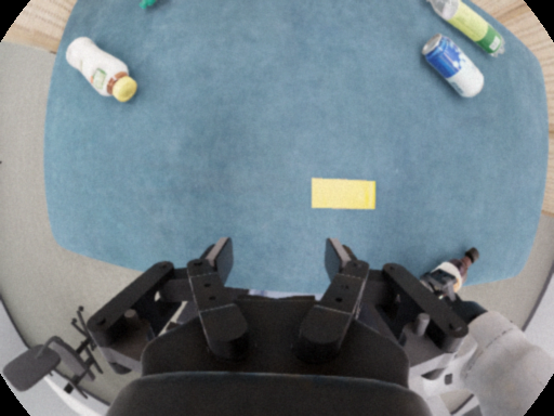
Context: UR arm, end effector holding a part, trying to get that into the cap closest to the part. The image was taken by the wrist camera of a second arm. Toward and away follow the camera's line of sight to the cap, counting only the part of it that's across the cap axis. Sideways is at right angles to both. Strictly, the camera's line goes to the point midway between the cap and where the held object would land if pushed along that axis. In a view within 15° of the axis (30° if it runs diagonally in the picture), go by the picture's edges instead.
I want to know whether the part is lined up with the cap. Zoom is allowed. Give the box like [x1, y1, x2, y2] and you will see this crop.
[400, 220, 510, 330]
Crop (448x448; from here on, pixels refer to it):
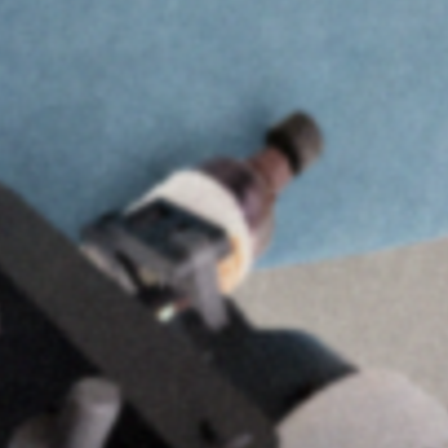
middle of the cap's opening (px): (282, 153)
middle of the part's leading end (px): (273, 167)
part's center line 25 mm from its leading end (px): (245, 194)
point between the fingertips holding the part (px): (113, 289)
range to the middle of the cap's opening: 52.1 cm
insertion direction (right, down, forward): [0.91, -0.41, -0.10]
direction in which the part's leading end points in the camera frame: [0.91, -0.41, 0.06]
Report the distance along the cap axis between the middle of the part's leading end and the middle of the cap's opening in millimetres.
Hard to tell at this size: roughly 4 to 57 mm. A closer look would help.
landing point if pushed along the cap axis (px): (289, 155)
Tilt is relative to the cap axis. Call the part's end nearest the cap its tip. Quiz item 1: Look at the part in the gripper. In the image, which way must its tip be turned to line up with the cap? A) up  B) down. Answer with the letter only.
B
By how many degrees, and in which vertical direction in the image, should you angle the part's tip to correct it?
5° down
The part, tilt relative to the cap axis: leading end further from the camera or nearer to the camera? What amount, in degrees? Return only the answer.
further, 8°
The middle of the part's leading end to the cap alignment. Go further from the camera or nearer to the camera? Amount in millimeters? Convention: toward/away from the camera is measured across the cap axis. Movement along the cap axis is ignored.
Unclear from this view: probably between 7.0 mm nearer and 12.0 mm further. I'd look again from closer, or from another side.
